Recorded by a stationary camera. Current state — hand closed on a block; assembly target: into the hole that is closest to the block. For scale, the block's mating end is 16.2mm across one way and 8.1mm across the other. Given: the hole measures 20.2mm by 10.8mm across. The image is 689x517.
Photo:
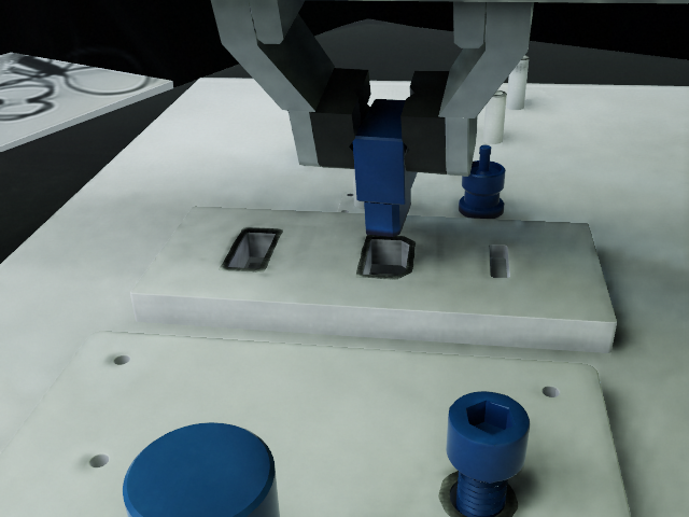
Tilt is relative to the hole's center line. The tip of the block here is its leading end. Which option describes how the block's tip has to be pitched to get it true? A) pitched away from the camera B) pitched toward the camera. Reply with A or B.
B
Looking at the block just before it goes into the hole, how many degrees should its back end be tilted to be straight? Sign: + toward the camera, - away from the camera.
-6.3°
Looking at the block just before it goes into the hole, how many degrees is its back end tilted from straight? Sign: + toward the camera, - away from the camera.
+6.3°
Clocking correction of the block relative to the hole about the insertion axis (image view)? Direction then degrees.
CCW 7.3 deg
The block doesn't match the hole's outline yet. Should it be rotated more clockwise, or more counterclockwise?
It should be rotated more counterclockwise.
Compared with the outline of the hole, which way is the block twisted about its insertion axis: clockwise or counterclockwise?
It's twisted clockwise.
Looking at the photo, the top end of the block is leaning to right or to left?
left
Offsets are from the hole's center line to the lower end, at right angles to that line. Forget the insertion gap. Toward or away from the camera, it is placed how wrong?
Too much toward the camera
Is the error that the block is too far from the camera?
No
